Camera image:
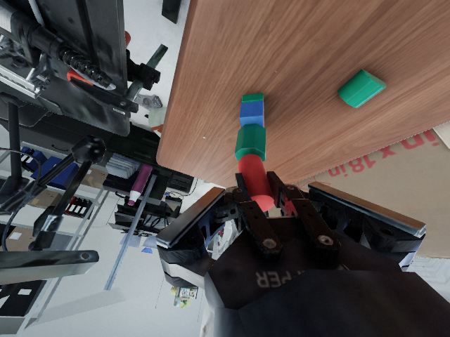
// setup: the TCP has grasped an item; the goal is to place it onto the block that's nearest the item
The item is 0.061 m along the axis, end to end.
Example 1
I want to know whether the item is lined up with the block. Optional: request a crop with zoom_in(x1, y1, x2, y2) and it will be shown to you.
zoom_in(170, 120, 280, 230)
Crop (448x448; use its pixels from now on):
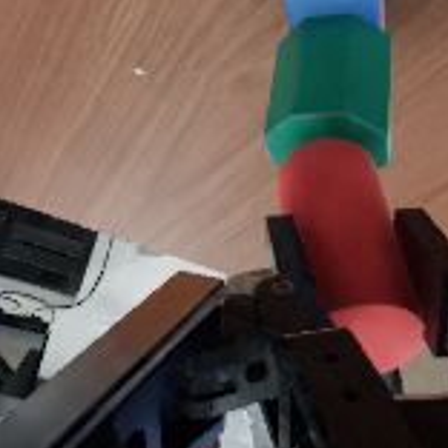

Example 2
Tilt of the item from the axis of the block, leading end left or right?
Left

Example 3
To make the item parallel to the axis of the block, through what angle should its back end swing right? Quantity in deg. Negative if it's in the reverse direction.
-11.0

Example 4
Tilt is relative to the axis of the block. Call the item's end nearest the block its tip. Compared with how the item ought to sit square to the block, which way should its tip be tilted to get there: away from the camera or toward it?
Toward it

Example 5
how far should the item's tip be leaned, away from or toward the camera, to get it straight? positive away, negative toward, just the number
-16.7°

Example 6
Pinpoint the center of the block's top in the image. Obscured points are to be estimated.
(326, 151)

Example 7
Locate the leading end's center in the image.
(325, 176)

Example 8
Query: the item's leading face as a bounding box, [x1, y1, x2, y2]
[276, 136, 375, 211]

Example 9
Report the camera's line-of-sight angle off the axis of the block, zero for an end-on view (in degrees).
54.9°

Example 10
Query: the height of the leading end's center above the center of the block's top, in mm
9.1 mm

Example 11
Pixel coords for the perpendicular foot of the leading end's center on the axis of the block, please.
(324, 176)

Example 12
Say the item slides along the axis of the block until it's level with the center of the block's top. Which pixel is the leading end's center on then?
(327, 151)
